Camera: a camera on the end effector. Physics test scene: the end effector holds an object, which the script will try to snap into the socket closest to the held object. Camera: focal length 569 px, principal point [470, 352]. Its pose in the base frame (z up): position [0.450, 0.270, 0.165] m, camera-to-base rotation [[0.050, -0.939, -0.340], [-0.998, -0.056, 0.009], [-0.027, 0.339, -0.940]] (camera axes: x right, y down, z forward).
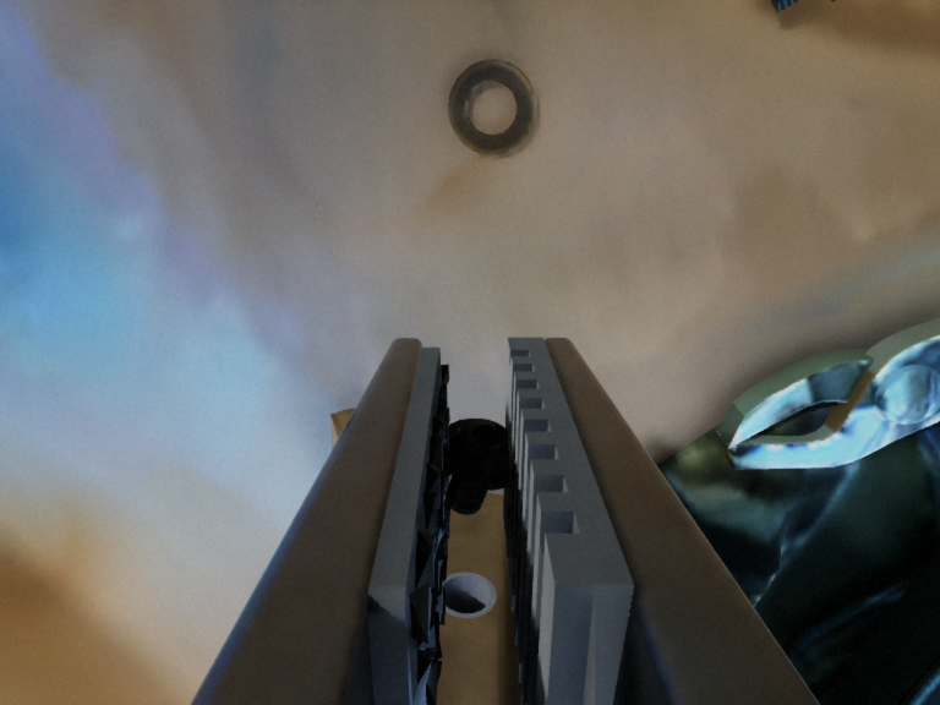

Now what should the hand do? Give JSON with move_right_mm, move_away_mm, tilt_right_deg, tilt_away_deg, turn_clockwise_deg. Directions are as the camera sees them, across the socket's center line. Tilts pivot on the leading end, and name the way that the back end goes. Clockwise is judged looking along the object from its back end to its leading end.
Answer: {"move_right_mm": 1.0, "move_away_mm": 1.8, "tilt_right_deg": -12, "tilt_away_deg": 16, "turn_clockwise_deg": 0}
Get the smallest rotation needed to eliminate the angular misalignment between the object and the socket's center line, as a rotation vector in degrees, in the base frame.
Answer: [0, 16, 12]
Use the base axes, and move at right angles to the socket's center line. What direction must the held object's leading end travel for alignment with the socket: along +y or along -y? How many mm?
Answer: 1 mm -y
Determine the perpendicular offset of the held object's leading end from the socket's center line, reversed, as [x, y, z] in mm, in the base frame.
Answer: [0.0, -1.0, -1.8]
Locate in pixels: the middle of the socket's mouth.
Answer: [465, 594]
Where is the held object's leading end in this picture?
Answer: [462, 501]
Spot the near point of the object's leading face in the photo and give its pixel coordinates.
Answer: [460, 516]
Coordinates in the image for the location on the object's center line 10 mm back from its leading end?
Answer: [484, 445]
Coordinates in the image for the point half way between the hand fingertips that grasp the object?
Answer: [481, 431]
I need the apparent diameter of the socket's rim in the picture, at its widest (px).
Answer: 50
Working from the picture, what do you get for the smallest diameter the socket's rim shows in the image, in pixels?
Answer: 37
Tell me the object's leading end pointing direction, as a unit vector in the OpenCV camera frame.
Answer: [-0.25, 0.78, 0.58]
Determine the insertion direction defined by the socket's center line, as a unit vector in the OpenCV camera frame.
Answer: [-0.05, 0.94, 0.34]
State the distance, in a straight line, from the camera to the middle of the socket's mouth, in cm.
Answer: 8.3 cm
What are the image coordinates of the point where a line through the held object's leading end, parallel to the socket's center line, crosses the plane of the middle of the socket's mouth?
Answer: [457, 603]
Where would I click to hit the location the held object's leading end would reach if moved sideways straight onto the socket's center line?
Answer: [471, 493]
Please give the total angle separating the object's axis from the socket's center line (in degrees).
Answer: 20
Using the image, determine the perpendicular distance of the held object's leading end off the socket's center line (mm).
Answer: 2
